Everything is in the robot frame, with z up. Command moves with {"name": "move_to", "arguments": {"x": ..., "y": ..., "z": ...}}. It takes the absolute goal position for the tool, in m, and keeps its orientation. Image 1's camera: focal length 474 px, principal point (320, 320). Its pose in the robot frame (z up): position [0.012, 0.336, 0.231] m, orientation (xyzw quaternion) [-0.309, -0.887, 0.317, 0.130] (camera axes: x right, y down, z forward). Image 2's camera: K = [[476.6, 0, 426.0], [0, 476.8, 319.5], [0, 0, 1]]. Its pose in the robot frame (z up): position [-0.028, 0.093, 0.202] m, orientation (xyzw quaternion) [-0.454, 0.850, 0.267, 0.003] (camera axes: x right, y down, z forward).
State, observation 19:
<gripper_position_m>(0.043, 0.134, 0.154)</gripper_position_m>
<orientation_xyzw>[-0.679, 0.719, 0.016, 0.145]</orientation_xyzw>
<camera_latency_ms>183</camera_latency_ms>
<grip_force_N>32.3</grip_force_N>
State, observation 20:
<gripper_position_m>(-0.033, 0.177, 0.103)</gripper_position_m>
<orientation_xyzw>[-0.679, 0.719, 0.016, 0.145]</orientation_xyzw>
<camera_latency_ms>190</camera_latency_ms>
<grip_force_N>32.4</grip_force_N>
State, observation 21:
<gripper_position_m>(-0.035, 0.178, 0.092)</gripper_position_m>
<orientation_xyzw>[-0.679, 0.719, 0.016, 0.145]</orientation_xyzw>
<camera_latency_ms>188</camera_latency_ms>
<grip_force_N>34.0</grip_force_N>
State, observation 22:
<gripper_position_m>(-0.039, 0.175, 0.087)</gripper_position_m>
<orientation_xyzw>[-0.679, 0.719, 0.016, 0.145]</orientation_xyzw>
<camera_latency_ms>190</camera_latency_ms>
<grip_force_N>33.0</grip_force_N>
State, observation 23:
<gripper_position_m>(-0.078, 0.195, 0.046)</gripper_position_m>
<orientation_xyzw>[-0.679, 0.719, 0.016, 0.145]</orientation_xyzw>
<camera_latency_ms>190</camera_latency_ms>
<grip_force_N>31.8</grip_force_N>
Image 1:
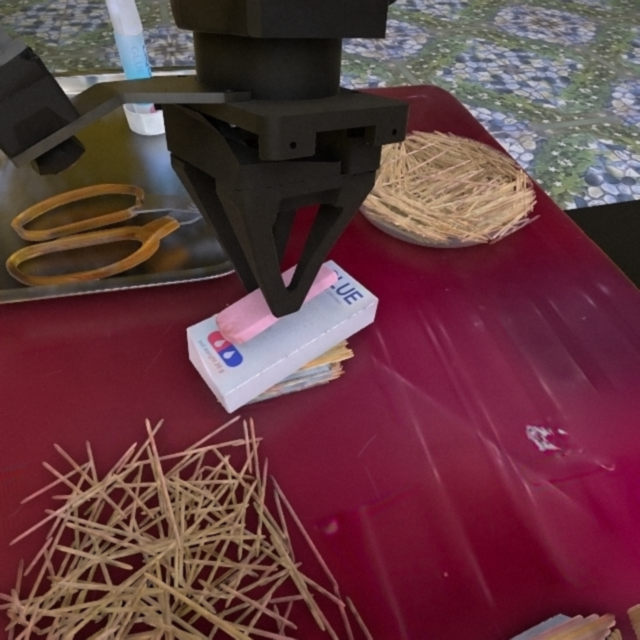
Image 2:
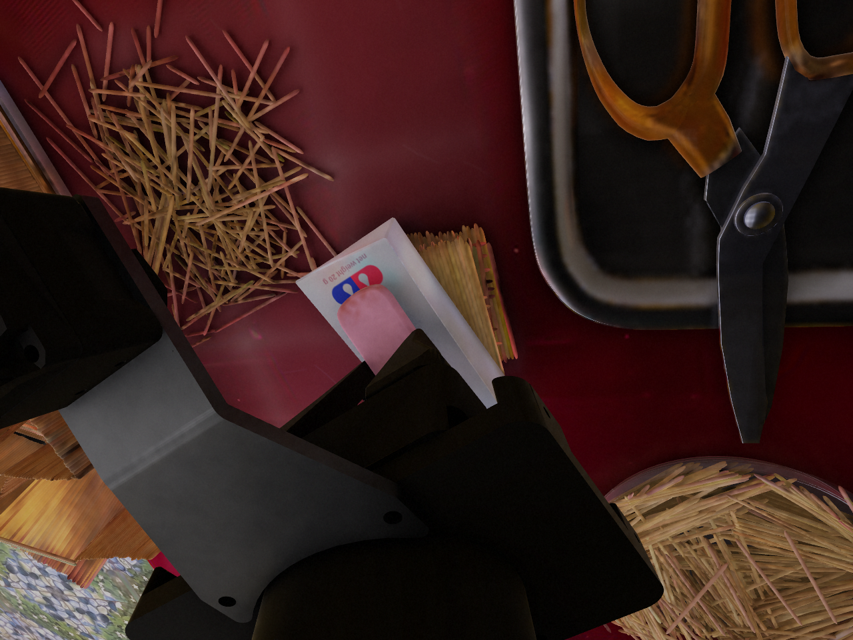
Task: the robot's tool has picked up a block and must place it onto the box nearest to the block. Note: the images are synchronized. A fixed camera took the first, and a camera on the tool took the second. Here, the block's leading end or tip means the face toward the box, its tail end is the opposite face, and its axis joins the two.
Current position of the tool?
(-0.078, 0.195, 0.046)

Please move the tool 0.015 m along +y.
{"name": "move_to", "arguments": {"x": -0.078, "y": 0.210, "z": 0.046}}

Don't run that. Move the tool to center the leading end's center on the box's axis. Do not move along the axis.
{"name": "move_to", "arguments": {"x": -0.079, "y": 0.197, "z": 0.046}}
